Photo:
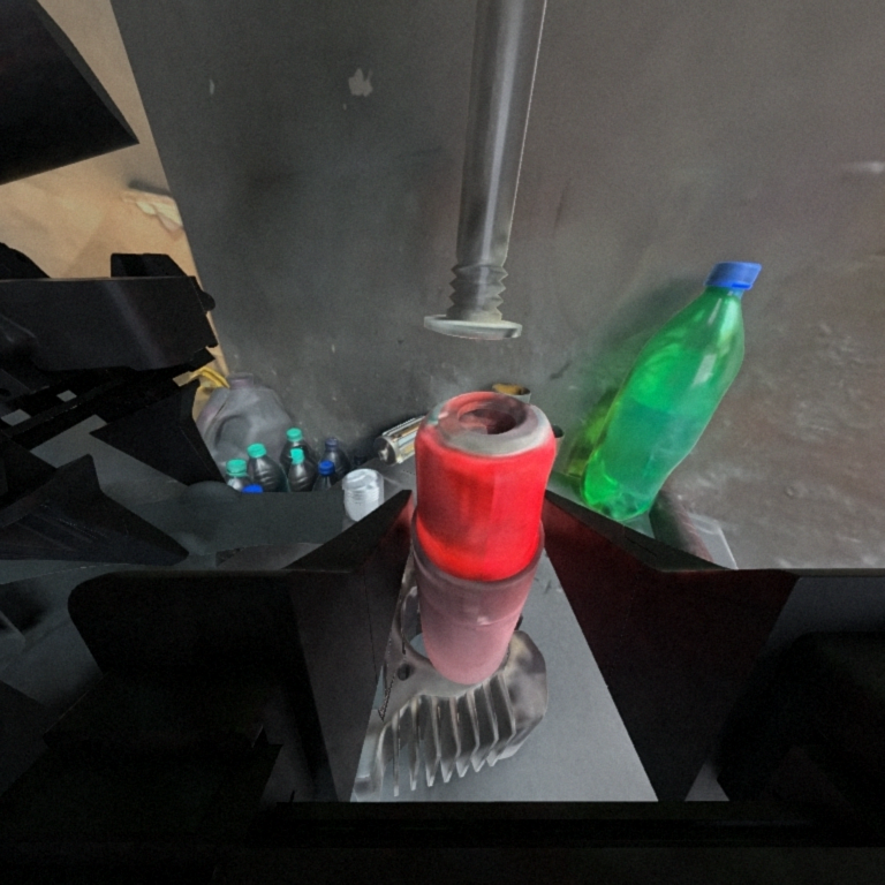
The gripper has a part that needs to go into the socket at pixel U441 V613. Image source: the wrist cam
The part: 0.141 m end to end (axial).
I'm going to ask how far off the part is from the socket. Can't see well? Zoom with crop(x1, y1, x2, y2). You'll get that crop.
crop(260, 420, 710, 870)
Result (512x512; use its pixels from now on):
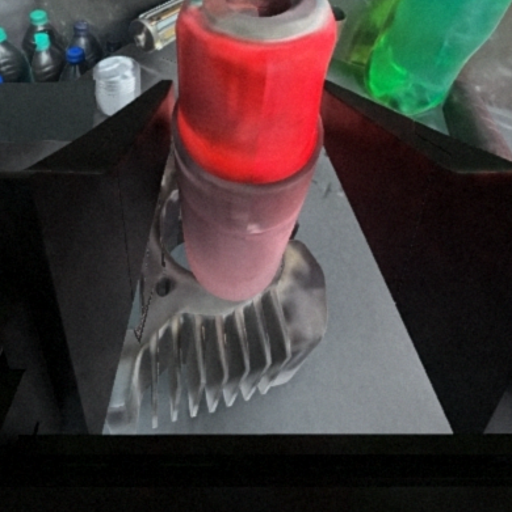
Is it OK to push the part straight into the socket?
No. Swing the part's upper end 4° right and 6° to the far side, pivoting on its leading end. Shift the part 15 mm left and 8 mm to the far side. Then push it straight in.
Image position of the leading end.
(232, 240)
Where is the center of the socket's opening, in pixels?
(206, 220)
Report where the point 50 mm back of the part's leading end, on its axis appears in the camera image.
(238, 189)
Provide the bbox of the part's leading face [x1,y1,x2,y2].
[185, 192, 279, 300]
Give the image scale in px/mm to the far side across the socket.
1.9
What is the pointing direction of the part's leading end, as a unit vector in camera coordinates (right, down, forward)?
[0.00, 0.81, 0.59]
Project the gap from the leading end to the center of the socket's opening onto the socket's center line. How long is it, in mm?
5 mm
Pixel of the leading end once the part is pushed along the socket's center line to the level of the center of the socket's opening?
(231, 245)
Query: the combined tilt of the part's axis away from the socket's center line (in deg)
7°
